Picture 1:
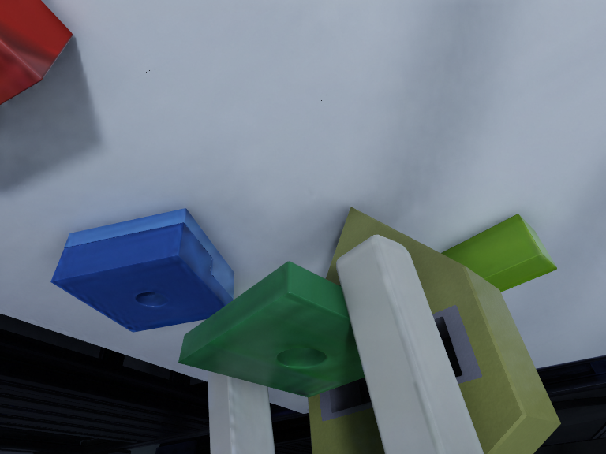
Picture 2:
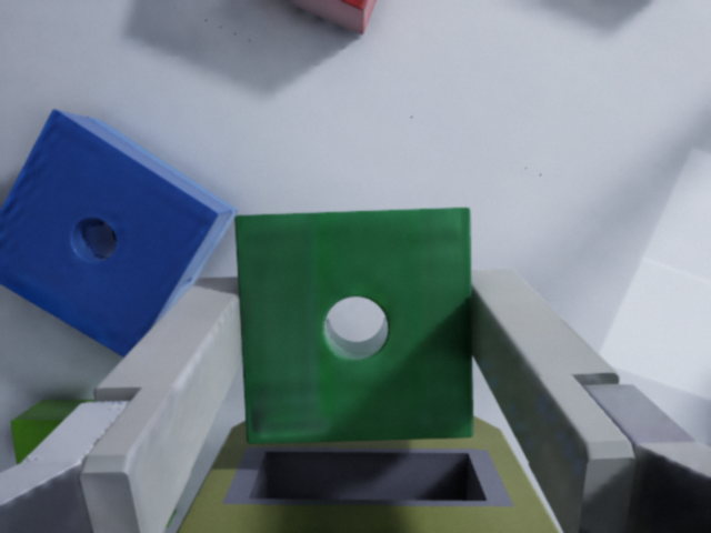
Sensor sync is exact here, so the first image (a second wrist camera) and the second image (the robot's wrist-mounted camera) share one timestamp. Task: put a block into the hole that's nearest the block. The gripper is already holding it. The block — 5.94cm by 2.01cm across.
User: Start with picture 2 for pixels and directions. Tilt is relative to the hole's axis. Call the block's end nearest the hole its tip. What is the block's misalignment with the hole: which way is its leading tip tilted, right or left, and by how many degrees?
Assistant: Right, 2 degrees

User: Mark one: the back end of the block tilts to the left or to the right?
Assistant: left

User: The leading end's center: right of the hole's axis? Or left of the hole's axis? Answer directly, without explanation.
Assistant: Left

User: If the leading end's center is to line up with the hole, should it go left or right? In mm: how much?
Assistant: Right, 2 mm

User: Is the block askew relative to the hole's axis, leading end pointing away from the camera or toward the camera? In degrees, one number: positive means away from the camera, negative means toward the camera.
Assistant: -5

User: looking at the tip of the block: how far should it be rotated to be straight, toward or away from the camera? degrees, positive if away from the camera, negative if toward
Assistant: +5°

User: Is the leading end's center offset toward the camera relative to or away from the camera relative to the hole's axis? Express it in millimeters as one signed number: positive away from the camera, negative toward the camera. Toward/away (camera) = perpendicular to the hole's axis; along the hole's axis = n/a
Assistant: +4

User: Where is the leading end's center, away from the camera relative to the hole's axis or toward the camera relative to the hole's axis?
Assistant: Away
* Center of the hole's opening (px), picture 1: [383, 367]
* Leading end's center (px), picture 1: [358, 352]
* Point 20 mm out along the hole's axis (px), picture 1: [351, 359]
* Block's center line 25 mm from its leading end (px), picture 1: [311, 334]
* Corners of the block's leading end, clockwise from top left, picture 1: [307, 351], [415, 300], [429, 354], [308, 398]
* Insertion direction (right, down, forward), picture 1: [0.72, 0.38, 0.57]
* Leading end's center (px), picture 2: [359, 425]
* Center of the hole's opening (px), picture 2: [367, 474]
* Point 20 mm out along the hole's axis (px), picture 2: [367, 406]
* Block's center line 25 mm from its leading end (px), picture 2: [356, 338]
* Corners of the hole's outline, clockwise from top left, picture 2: [265, 451], [468, 453], [487, 500], [248, 498]
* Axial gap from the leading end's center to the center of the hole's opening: 12 mm
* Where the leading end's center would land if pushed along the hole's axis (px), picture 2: [359, 464]
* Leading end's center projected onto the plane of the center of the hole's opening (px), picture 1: [377, 358]

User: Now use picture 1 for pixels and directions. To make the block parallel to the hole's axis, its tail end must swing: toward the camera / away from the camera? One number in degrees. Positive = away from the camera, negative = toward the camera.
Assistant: -4

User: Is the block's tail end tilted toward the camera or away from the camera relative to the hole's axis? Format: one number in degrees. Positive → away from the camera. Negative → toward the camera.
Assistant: +4
